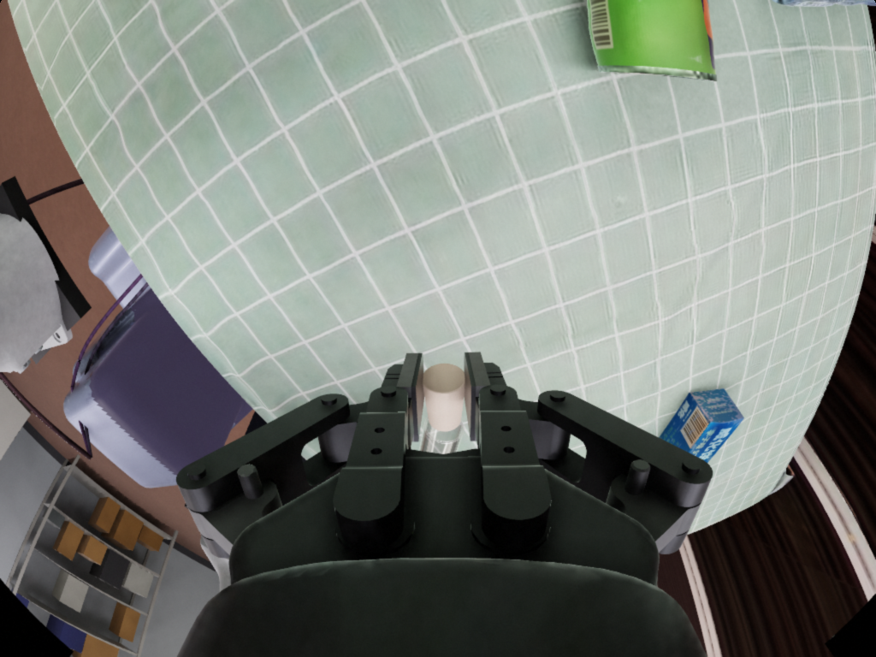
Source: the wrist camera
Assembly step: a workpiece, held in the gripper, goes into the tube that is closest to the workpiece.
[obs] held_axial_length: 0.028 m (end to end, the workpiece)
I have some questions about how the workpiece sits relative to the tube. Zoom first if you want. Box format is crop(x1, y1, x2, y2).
crop(400, 360, 500, 460)
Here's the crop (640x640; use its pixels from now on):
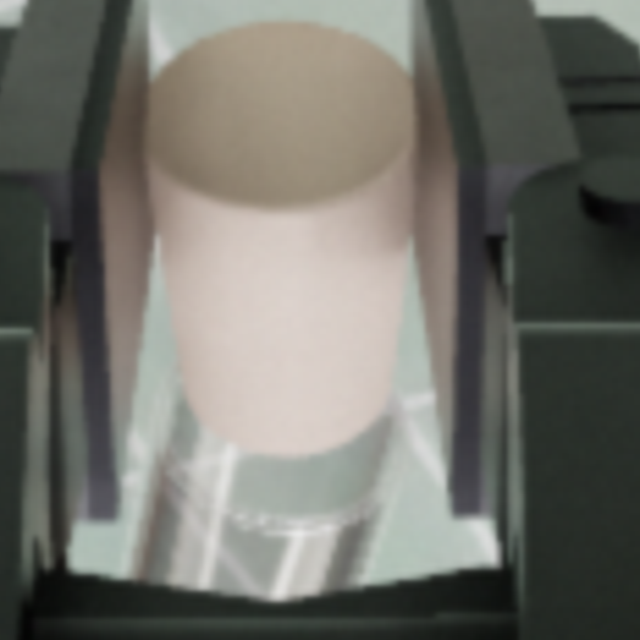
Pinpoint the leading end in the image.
[287, 380]
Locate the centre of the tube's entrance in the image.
[283, 421]
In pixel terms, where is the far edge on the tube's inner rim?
[305, 337]
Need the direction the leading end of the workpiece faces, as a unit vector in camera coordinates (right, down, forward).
[0.03, 0.81, 0.59]
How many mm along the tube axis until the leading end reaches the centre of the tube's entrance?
3.0 mm
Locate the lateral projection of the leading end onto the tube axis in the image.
[290, 397]
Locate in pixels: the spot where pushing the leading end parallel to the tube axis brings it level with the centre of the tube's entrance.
[281, 404]
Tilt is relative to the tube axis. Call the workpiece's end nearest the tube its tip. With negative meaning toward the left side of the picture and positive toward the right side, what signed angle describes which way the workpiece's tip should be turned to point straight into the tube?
-10°
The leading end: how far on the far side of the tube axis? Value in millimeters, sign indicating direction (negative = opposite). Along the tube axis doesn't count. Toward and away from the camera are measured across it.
1.5
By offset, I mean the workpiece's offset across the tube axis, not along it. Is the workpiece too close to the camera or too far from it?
Too far
